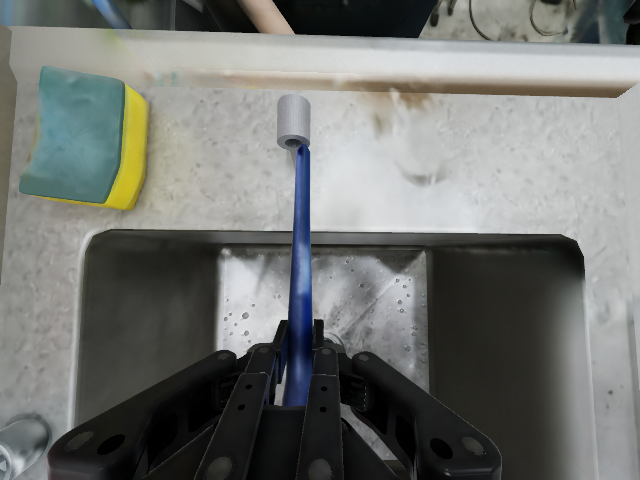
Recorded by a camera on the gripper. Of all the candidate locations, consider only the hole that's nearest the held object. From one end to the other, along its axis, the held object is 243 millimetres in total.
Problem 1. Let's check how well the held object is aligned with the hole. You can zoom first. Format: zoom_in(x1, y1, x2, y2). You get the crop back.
zoom_in(250, 120, 350, 220)
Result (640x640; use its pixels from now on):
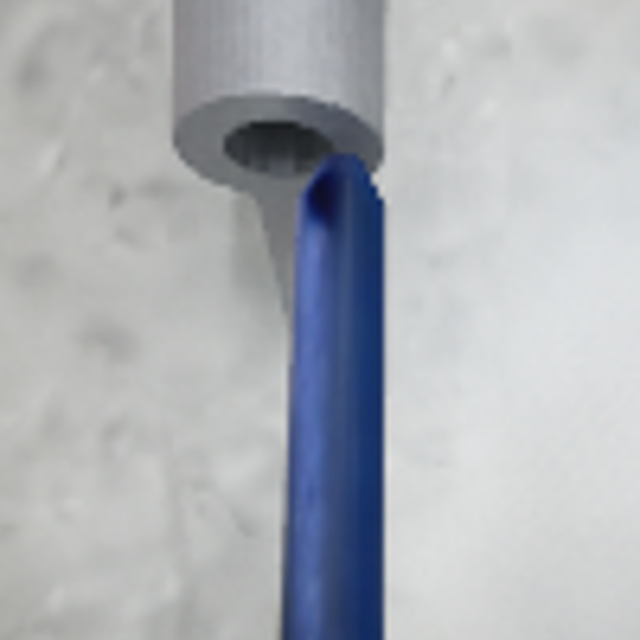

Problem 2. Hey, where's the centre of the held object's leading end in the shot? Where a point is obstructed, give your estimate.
(342, 165)

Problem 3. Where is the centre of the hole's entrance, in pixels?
(279, 149)

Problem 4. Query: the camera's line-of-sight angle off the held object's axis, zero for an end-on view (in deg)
64°

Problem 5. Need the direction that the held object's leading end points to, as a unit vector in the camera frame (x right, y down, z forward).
[0.01, -1.00, 0.03]

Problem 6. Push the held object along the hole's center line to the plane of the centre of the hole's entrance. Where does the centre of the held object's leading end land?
(342, 150)

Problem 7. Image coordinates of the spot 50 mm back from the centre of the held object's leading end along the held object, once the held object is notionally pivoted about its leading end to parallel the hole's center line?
(337, 614)

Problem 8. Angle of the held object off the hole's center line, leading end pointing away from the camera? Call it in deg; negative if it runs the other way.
-1

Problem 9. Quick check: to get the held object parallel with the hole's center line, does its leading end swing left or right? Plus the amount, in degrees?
0°

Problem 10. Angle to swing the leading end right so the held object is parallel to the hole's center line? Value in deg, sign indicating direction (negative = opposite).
0
